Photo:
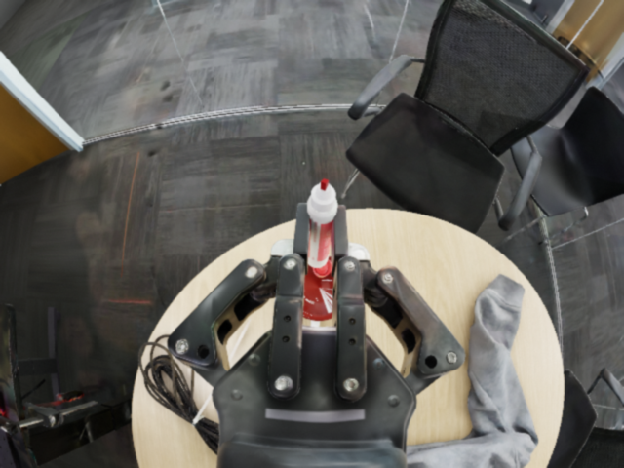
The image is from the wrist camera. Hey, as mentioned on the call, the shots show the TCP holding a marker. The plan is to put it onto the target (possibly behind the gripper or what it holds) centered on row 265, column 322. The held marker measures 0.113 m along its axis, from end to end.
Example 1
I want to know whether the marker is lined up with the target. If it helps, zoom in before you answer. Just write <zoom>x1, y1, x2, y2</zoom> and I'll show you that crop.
<zoom>270, 210, 370, 310</zoom>
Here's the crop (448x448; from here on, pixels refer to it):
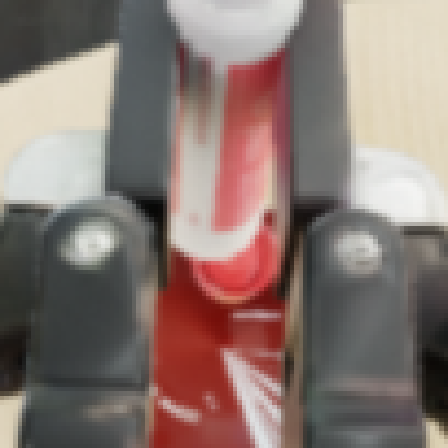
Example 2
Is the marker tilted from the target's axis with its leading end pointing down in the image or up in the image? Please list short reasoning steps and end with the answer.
Leading end at (211, 216)
50 mm back along its center line: (222, 106)
If it were straight, that would be at (219, 146)
The difference has a component of 40.4 px up in the image
At about 6.47 px/mm, that's 40.4 / 6.47 = 6.2 mm
Its back end leans asin(6.2 / 50) = 7° that way, so its leading end points down in the image
Final answer: down
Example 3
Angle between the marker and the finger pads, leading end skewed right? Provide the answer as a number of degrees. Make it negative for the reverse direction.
0
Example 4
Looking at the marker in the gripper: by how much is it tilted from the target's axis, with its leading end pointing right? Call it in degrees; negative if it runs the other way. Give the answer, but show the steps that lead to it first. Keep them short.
Leading end at (211, 216)
50 mm back along its center line: (222, 106)
If it were straight, that would be at (219, 146)
The difference has a component of 2.8 px right
At about 6.79 px/mm, that's 2.8 / 6.79 = 0.4 mm
Its back end leans asin(0.4 / 50) = 0° that way
Final answer: 0
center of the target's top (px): (235, 250)
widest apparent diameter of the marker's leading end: 99 px
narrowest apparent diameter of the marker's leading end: 91 px
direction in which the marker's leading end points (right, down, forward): [-0.02, 0.41, 0.91]
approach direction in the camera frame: [-0.01, 0.29, 0.96]
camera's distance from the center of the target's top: 27.5 cm
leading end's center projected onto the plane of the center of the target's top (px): (206, 251)
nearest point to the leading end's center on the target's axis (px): (244, 215)
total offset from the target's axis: 6.2 mm
